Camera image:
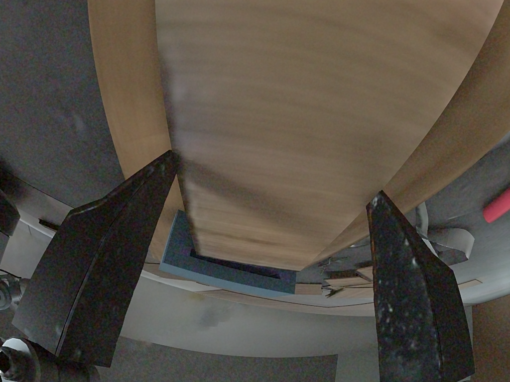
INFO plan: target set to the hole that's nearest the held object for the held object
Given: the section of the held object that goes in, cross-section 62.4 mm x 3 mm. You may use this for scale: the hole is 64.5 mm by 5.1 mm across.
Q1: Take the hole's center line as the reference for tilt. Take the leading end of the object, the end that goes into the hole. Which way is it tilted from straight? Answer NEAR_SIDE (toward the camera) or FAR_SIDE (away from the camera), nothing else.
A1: FAR_SIDE
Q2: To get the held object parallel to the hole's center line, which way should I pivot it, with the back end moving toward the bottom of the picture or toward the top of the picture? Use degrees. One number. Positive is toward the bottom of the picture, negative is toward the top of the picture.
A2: 13.5
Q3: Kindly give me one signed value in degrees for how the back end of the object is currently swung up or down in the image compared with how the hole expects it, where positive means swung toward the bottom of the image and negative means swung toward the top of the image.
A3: -13.5°
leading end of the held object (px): x=248, y=262
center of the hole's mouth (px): x=238, y=265
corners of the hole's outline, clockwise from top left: x=191, y=248, x=281, y=272, x=281, y=279, x=189, y=256
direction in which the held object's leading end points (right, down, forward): [-0.14, 0.57, 0.81]
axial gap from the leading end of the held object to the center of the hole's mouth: 0.0137 m
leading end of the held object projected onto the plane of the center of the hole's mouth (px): x=239, y=266
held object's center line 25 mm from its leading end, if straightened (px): x=269, y=253
